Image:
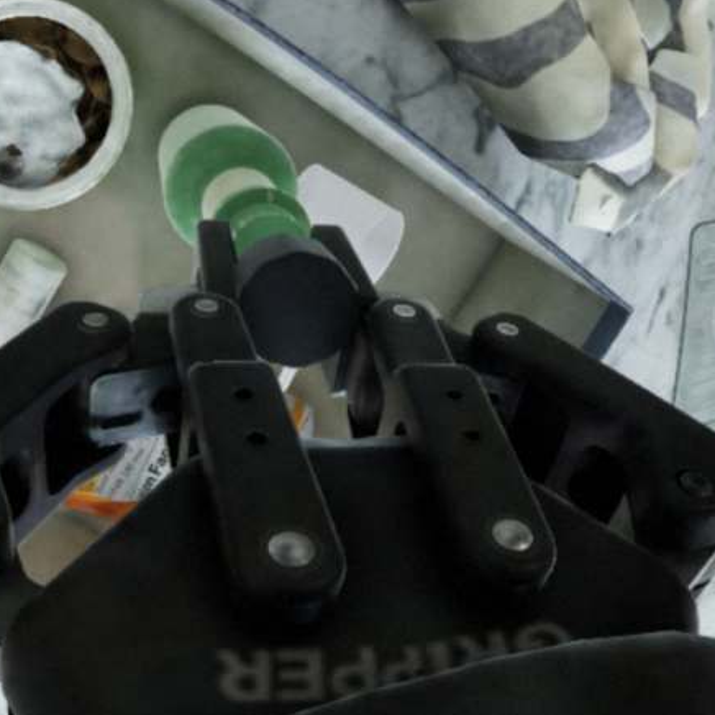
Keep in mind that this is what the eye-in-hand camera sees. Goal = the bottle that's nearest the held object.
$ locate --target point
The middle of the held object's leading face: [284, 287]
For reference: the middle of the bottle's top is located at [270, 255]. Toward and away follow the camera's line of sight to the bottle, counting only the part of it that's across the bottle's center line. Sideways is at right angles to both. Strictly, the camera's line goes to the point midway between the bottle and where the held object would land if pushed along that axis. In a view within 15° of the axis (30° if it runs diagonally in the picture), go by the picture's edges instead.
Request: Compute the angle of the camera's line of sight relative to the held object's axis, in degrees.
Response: 21°
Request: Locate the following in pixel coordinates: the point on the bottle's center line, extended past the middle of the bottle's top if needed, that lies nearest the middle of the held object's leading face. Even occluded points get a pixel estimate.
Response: [300, 306]
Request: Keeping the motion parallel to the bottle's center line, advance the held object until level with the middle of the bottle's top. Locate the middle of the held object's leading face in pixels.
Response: [257, 240]
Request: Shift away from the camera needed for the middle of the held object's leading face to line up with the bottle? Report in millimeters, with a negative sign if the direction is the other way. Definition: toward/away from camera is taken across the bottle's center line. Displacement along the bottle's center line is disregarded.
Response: 5.2
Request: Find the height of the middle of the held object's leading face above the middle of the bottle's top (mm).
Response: 37.2 mm
